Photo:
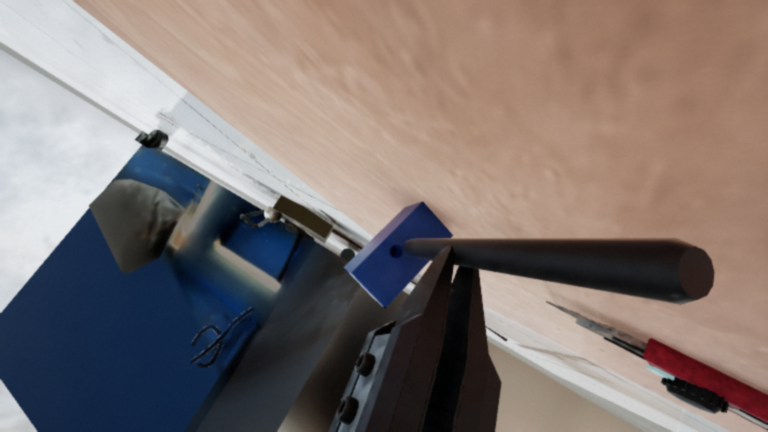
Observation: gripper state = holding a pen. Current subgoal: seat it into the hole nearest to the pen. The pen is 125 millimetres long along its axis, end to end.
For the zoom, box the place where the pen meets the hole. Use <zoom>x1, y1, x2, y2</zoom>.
<zoom>360, 190, 460, 290</zoom>
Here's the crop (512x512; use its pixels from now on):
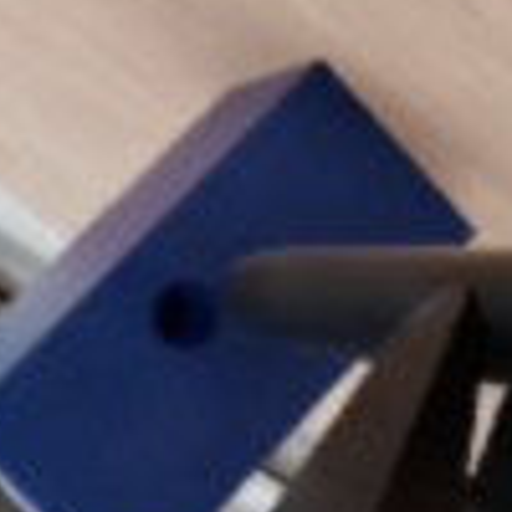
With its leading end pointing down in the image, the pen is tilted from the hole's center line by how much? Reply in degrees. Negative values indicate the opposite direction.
0
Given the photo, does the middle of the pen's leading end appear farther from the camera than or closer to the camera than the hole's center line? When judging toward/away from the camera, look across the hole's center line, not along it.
Farther
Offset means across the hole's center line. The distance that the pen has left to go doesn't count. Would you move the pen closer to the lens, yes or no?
Yes
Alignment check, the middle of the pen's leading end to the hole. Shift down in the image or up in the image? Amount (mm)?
Down, 2.8 mm
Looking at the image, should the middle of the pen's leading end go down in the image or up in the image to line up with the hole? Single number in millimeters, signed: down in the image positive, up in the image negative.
2.8
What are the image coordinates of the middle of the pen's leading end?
[211, 291]
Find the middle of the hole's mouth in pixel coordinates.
[185, 315]
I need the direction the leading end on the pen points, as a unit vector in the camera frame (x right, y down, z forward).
[-0.26, 0.07, 0.96]
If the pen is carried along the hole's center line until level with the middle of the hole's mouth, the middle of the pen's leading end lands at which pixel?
[198, 290]
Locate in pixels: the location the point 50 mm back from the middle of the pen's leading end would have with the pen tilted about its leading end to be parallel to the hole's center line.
[419, 308]
